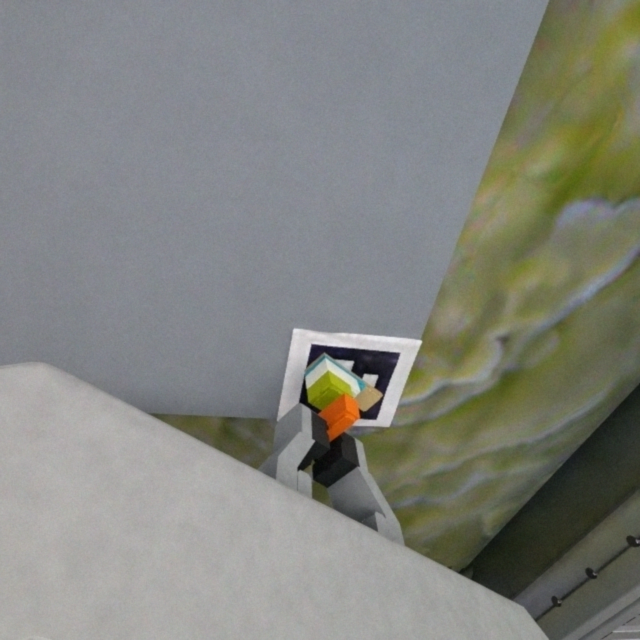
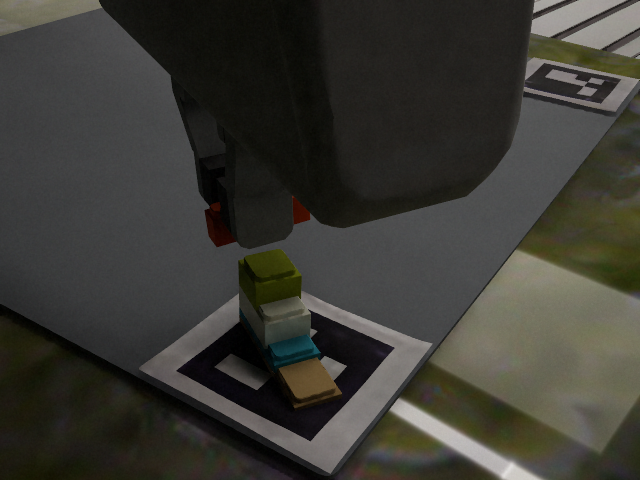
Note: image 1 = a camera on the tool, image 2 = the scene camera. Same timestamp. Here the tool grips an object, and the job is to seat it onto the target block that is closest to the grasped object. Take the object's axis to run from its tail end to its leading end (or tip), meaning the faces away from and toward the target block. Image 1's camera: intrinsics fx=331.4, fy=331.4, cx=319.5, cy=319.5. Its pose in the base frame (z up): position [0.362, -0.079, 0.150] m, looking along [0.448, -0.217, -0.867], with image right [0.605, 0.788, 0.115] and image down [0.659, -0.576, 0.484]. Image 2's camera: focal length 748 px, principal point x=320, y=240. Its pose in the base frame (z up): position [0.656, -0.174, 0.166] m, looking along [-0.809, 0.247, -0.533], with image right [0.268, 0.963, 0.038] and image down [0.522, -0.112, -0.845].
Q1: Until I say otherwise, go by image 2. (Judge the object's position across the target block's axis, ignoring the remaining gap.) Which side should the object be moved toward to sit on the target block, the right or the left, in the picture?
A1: right
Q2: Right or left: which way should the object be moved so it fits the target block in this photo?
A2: right
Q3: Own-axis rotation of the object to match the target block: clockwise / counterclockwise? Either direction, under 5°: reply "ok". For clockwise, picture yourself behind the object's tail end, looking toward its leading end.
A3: ok
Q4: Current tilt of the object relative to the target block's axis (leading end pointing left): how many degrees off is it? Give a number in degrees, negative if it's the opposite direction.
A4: -5.7
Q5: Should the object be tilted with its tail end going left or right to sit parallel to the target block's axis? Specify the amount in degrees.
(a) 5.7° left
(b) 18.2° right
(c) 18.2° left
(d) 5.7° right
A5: d
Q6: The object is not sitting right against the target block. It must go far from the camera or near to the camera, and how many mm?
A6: Near to the camera, by 3.7 mm.
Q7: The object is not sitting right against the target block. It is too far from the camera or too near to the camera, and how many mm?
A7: Too far from the camera, by 3.7 mm.
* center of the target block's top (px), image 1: x=331, y=402
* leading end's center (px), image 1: x=325, y=416
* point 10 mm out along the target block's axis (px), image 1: x=335, y=418
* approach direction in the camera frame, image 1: [-0.12, -0.48, 0.87]
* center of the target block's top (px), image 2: x=269, y=262
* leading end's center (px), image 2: x=260, y=228
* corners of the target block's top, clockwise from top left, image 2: x=241, y=255, x=281, y=247, x=298, y=269, x=256, y=279
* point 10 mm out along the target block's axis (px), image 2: x=269, y=236
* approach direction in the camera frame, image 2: [-0.04, 0.85, 0.53]
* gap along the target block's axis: 10.6 mm
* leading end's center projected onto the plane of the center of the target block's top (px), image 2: x=260, y=256
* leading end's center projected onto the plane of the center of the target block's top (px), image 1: x=323, y=400
